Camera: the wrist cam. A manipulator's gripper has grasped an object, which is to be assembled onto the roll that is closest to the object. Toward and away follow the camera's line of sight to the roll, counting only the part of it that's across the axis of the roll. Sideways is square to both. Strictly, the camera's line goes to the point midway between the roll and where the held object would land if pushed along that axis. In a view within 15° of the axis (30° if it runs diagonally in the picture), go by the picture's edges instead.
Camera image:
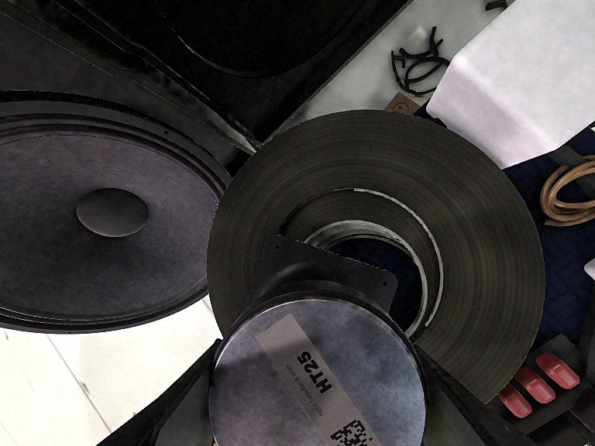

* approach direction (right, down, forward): [0.25, -0.01, 0.97]

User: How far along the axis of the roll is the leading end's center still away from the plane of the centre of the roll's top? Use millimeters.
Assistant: Hard to tell when looking along the axis: probably 0 to 19 mm. A side view would settle it.
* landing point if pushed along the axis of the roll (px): (316, 309)
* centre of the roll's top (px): (349, 273)

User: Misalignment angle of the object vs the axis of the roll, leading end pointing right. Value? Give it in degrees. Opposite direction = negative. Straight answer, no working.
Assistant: -10

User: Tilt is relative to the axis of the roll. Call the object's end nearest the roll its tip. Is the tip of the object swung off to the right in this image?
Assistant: No.
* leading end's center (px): (313, 316)
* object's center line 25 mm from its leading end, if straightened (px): (304, 331)

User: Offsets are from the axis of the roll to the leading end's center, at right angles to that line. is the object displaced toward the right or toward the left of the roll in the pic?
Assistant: toward the left
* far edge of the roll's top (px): (287, 411)
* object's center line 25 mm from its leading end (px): (313, 331)

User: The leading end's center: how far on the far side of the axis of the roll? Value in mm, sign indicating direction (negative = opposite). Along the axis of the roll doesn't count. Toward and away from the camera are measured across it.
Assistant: 34

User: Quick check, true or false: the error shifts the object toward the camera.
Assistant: False

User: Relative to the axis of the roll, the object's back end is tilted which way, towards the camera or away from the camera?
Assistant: towards

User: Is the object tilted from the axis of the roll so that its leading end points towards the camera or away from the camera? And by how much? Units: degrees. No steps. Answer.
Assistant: 5 deg away
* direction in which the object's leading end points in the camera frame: [0.05, -0.01, 1.00]
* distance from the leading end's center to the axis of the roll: 36 mm
